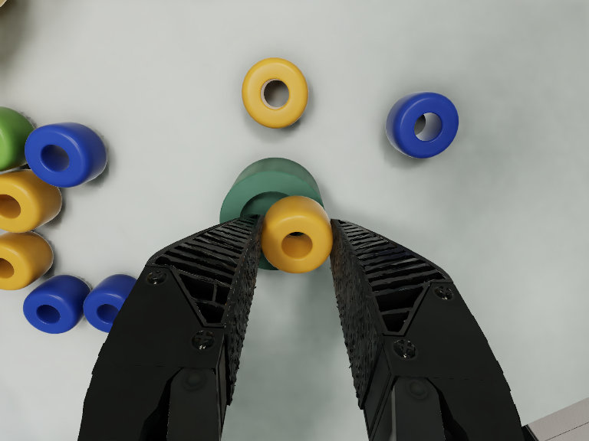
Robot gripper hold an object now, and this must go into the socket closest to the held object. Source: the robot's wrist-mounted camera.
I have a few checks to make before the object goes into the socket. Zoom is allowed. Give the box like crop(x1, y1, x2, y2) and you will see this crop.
crop(190, 130, 380, 320)
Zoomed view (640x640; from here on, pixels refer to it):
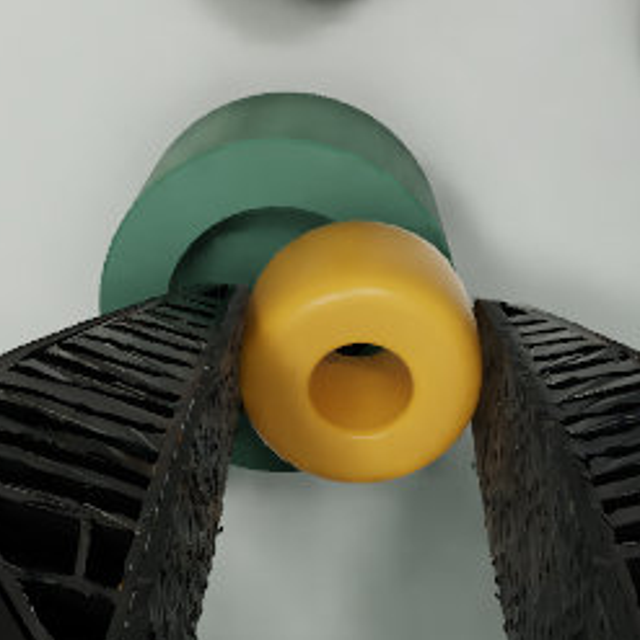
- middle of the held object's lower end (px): (358, 314)
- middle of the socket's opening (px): (279, 316)
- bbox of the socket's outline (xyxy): [165, 207, 393, 418]
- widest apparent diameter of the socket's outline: 229 px
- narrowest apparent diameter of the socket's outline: 210 px
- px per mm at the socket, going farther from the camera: 7.3
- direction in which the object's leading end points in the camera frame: [-0.01, -0.44, 0.90]
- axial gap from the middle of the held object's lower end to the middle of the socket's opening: 1.3 mm
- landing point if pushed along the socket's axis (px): (357, 311)
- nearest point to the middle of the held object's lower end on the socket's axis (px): (279, 320)
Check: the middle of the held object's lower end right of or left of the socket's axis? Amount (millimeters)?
right, 9.9 mm
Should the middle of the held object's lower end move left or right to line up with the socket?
left
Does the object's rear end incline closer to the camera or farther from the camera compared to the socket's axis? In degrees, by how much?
farther, 5°
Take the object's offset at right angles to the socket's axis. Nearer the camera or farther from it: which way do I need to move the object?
Farther from it.
